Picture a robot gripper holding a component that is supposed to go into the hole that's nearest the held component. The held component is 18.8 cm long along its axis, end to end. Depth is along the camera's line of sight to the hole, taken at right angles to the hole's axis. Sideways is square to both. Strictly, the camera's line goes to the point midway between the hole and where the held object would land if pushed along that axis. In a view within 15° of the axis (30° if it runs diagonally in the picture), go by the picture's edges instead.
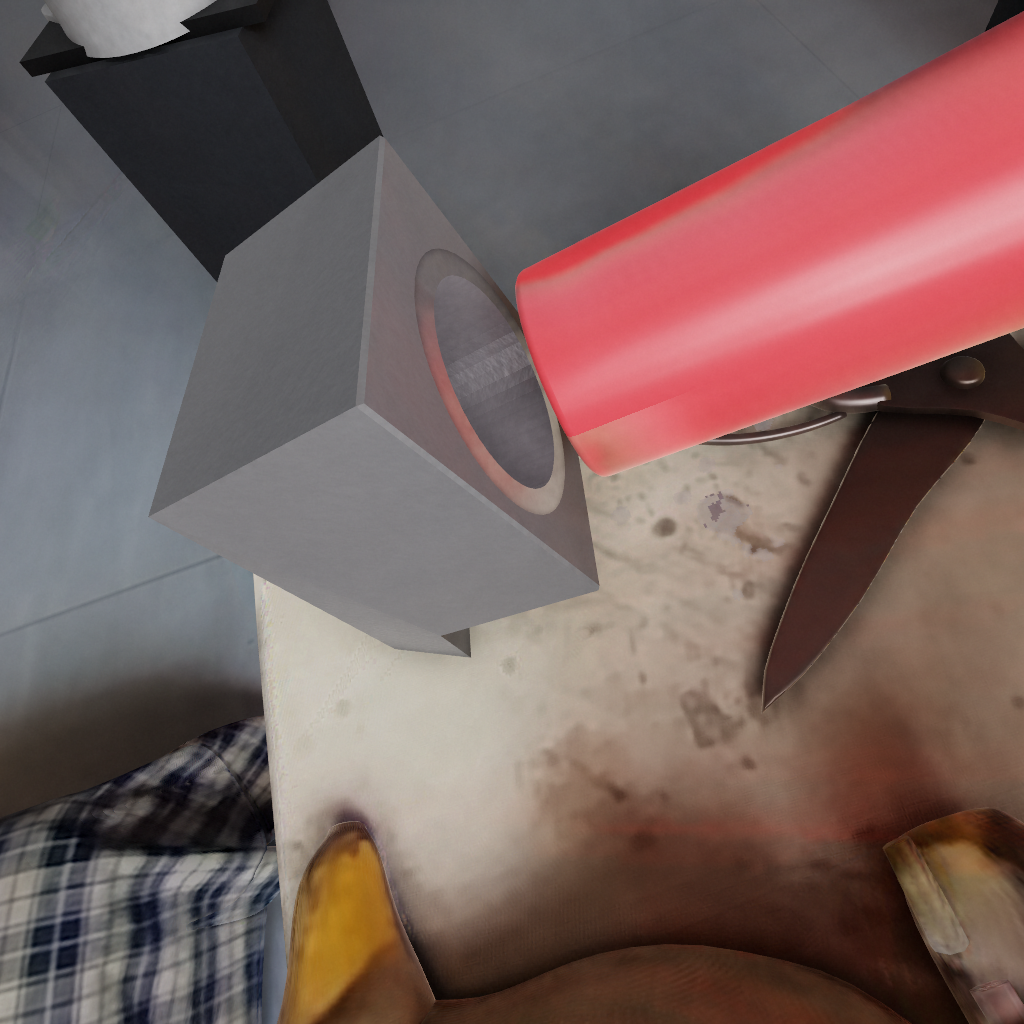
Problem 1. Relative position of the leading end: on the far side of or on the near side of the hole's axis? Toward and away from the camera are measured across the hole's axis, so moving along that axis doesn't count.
far side

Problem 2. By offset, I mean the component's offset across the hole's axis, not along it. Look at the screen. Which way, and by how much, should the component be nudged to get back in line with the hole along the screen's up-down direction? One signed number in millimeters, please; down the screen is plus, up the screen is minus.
-3.7 mm

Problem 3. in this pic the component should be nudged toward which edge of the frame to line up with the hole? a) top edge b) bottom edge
a

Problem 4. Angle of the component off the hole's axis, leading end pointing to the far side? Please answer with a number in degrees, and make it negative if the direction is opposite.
-4.2

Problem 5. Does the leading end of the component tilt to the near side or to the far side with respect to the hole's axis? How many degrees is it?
4.2 degrees to the near side

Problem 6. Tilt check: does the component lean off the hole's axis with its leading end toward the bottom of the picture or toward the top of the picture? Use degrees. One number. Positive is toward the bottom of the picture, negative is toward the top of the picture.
-0.8

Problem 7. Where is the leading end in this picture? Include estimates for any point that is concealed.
(563, 378)

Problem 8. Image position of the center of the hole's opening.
(502, 382)

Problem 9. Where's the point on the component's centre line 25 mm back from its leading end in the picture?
(708, 312)

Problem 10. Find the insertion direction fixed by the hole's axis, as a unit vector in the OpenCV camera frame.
[-0.85, 0.32, 0.41]

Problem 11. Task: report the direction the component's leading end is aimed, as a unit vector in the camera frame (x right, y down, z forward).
[-0.88, 0.33, 0.34]

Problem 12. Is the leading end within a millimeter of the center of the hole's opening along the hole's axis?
no

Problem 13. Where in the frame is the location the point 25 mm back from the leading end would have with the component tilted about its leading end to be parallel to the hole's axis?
(708, 310)

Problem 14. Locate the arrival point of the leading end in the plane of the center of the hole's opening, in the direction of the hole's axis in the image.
(514, 400)

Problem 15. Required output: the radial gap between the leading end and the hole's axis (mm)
4.0
